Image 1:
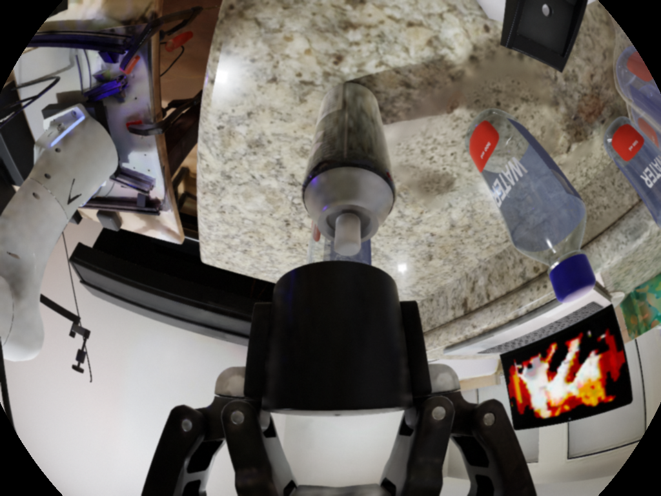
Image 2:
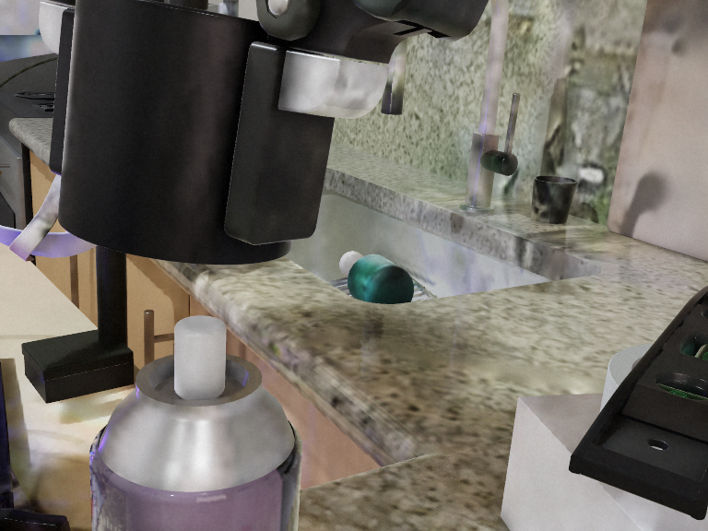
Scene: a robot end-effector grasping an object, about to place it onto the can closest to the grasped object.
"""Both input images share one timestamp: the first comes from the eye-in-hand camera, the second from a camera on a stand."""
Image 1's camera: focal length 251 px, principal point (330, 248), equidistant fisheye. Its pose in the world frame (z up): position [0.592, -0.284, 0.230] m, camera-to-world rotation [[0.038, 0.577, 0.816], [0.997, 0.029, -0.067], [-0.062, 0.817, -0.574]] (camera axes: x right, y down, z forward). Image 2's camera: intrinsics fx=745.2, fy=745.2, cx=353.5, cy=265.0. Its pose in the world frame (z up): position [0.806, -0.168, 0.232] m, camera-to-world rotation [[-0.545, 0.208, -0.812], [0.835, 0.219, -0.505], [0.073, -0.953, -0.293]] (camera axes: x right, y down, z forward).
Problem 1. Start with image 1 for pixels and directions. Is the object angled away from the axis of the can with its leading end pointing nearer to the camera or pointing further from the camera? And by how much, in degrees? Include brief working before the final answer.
If it were straight, the object would be seen about 66° from end-on
It's seen about 61° from end-on
Its tail end leans 66 - 61 = 5° nearer to the camera, so its leading end points further from the camera
=> Further, 5°

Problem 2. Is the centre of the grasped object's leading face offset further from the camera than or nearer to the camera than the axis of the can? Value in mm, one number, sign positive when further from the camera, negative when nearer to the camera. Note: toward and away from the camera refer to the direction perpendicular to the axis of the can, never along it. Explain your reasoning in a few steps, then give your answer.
Image 1: leading end at (335, 297), can at (347, 249)
Image 2: leading end at (179, 230), can at (200, 323)
Let g be the gap along the axis, d the offset away from image 1's camera, and s the offset to the right in image 1
s ≈ -4.2 mm
In image 1 it looks 19.9 mm out along the axis: 0.82 g + 0.57 d + 0.01 s = 19.9
In image 2 it looks 20.9 mm out along the axis: 0.93 g - 0.26 d - 0.26 s = 20.9
Solving: g = 22.2 mm, d = 3.1 mm
=> +3.1

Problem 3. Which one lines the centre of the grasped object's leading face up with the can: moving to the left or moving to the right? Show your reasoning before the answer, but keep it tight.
Leading end at (335, 297), can at (347, 249)
Gap along the axis ≈ 22.2 mm
Pushed straight on, it lands at (338, 253)
Its miss has a component of 9.2 px to the left
Scale that way ≈ 2.19 px/mm
Offset = 9.2 / 2.19 = 4.2 mm
=> Right

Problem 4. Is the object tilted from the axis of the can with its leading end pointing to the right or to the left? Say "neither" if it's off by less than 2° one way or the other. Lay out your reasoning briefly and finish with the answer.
Leading end at (335, 297)
30 mm back along its center line: (336, 368)
If it were straight, that would be at (331, 369)
The difference has a component of 5.7 px to the right
At about 2.72 px/mm, that's 5.7 / 2.72 = 2.1 mm
Its tail end leans asin(2.1 / 30) = 4° that way, so its leading end points to the left
=> Left
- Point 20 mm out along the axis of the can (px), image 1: (346, 290)
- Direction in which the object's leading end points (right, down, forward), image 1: [-0.01, -0.76, 0.65]
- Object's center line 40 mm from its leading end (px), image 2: (202, 50)
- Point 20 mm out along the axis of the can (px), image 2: (201, 241)
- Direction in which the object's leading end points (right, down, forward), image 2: [-0.18, 0.95, 0.25]
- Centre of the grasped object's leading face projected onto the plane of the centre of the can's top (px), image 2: (178, 321)
